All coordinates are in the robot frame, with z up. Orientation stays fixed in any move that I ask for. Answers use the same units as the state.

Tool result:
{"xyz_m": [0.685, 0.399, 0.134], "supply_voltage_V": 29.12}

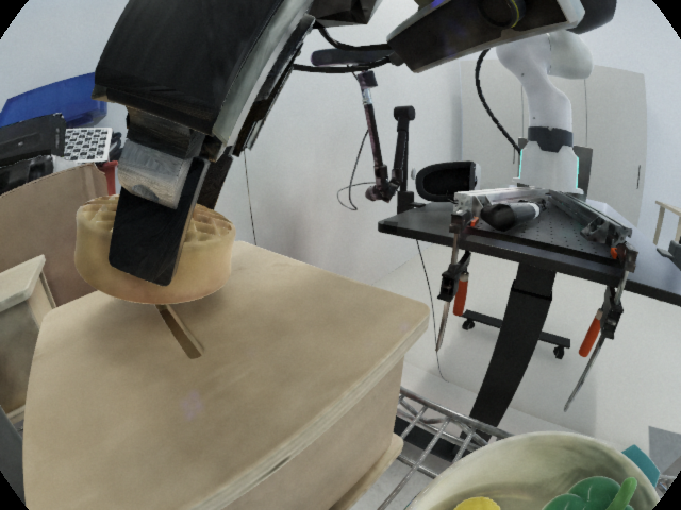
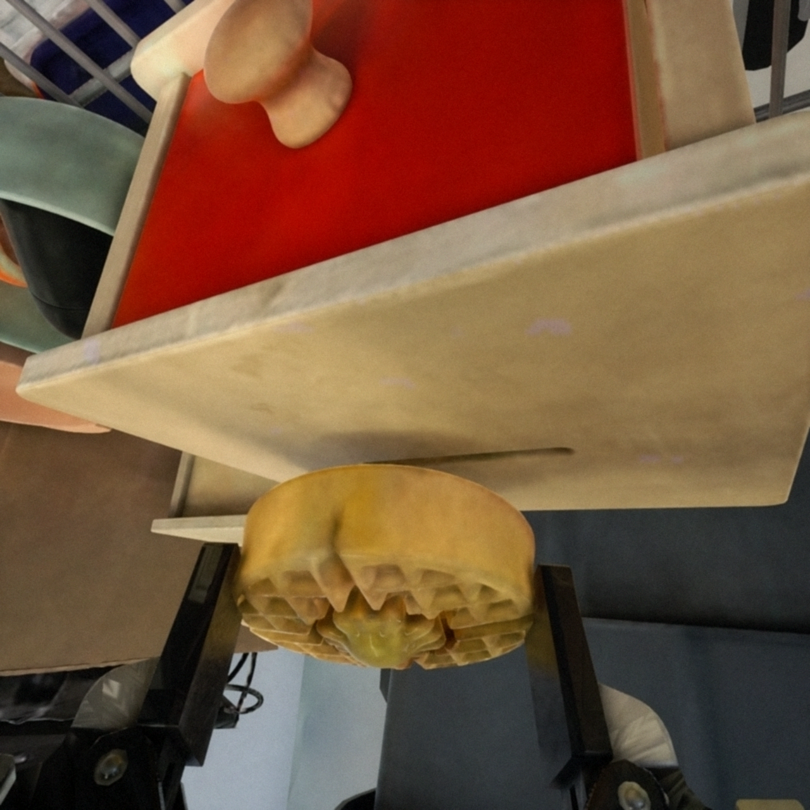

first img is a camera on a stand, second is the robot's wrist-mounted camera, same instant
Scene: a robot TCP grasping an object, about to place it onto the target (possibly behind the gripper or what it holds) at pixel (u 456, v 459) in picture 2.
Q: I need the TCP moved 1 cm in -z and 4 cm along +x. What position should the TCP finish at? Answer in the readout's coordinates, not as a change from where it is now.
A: [0.725, 0.399, 0.124]
